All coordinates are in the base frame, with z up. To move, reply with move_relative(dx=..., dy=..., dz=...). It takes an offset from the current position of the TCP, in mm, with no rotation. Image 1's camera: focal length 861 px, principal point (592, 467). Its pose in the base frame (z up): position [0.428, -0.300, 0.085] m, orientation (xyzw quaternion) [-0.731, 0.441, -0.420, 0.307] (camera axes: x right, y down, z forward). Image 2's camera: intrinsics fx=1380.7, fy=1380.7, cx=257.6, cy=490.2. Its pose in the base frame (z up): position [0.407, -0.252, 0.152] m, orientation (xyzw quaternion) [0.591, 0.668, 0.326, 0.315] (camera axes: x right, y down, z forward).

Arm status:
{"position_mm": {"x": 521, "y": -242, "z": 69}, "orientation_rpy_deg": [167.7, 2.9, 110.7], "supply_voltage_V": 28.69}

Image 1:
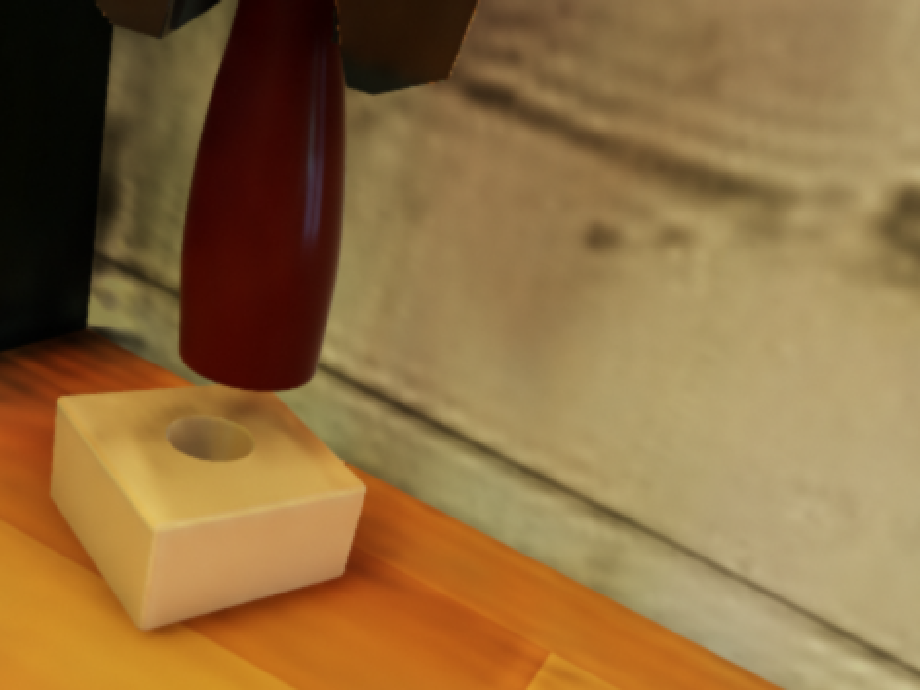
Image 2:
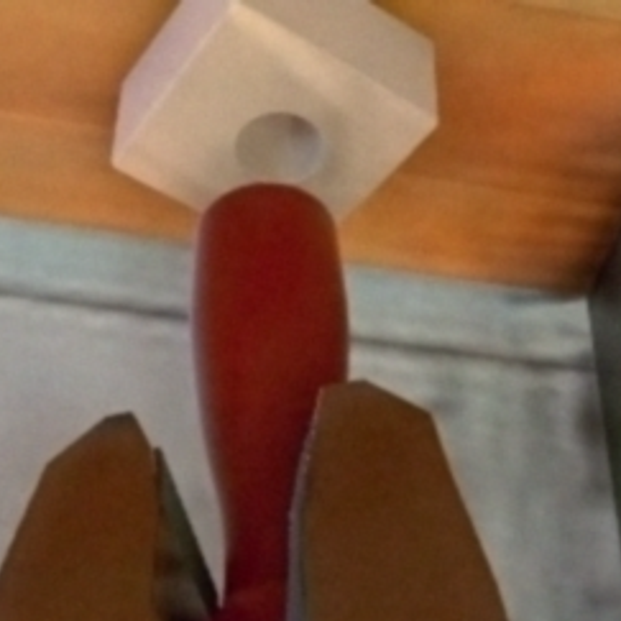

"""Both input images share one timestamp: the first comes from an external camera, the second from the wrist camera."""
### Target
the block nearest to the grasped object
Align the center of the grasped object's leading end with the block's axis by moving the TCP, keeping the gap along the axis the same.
move_relative(dx=-5, dy=0, dz=0)
